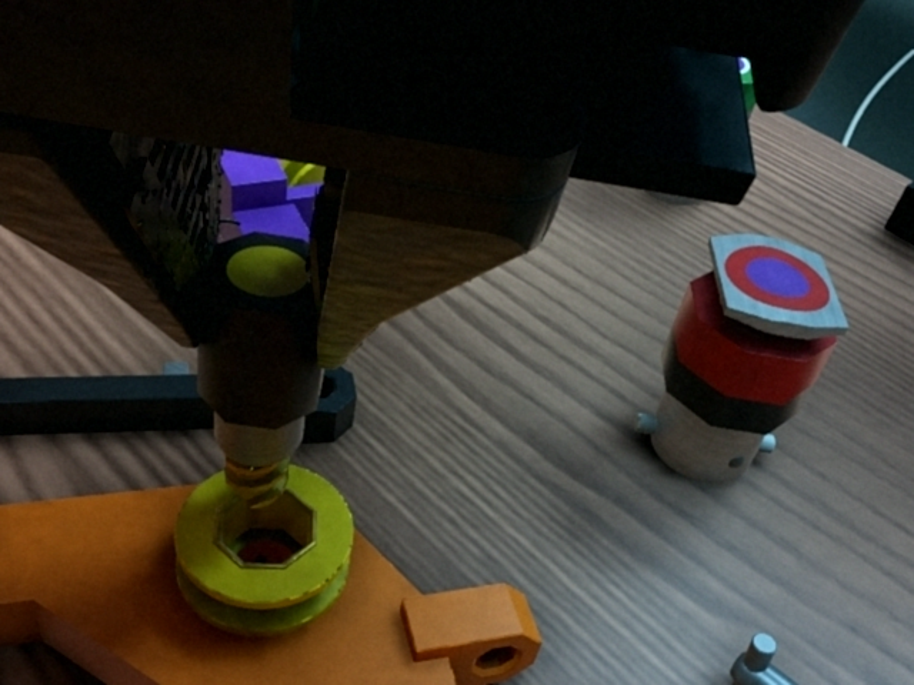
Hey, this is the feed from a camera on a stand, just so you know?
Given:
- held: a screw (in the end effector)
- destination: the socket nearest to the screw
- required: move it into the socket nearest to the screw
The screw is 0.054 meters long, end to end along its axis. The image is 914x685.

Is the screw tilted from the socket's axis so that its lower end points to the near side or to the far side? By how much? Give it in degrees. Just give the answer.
0 degrees
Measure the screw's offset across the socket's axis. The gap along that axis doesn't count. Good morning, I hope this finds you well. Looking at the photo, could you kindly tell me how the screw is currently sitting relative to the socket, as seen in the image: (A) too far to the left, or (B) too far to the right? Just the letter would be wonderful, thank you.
A
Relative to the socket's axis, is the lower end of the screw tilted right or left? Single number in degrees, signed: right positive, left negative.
-1
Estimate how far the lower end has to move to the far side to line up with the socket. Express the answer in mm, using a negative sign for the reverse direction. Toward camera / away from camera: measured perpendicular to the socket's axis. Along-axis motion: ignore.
-6
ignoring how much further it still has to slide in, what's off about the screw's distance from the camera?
it's too far
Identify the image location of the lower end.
[255, 486]
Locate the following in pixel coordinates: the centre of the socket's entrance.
[265, 525]
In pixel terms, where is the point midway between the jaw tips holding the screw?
[265, 326]
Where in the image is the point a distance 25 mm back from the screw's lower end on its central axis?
[261, 396]
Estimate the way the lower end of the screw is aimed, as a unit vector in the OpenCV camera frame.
[-0.17, 0.74, 0.65]
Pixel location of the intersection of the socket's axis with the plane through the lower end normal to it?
[266, 512]
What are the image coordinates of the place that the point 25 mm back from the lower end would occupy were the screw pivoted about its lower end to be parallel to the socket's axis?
[259, 395]
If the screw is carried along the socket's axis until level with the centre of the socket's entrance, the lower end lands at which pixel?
[255, 500]
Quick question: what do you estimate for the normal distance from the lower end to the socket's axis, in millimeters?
7
